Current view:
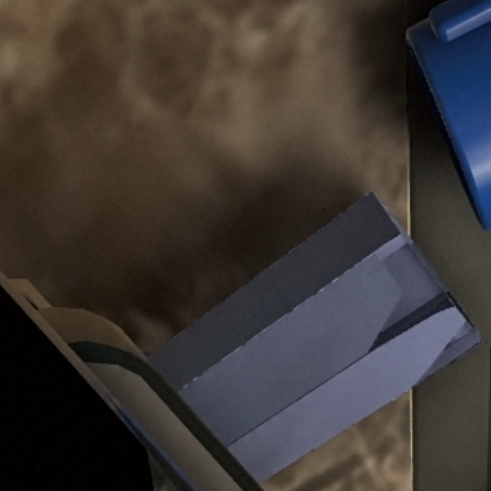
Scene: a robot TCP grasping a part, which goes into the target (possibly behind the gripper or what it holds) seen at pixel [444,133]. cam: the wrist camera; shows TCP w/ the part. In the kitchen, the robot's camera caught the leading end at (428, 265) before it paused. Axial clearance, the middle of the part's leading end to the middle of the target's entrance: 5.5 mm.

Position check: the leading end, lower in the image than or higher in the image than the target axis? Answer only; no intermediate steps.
Lower

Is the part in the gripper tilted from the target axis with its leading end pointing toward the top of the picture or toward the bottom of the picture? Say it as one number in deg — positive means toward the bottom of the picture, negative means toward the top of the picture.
-13

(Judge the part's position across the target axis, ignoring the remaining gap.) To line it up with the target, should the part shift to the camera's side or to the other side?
the other side

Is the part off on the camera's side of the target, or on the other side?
the camera's side
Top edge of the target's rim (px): (406, 38)
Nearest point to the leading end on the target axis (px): (387, 160)
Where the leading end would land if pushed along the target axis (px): (489, 240)
